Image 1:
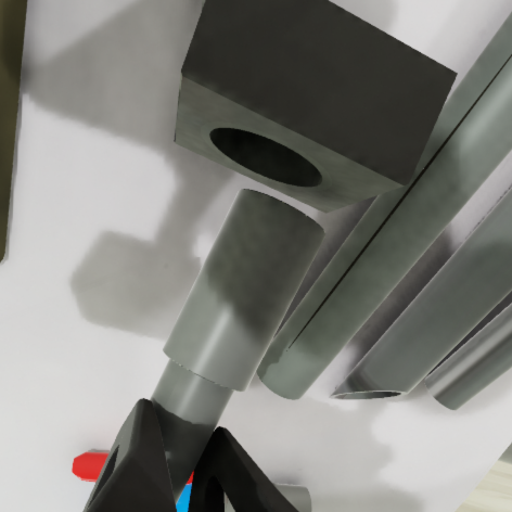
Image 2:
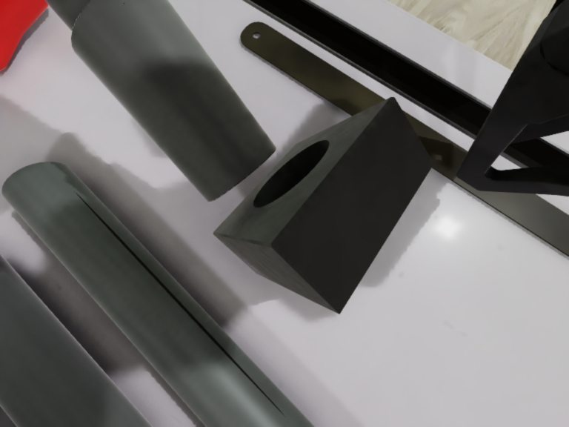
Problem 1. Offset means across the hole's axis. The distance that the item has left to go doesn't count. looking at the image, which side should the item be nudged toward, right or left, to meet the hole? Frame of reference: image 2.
right
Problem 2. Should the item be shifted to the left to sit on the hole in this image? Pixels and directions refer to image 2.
No
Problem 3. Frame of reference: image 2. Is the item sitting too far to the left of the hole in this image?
Yes
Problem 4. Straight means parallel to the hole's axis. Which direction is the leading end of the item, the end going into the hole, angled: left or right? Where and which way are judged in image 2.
left
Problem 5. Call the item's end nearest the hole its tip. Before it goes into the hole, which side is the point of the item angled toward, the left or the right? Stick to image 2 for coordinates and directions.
It's angled toward the left.
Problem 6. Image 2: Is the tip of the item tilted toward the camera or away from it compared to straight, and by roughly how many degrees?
Toward the camera, 2°
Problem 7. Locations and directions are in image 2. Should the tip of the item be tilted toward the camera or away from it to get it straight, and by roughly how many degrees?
Away from the camera, 2°
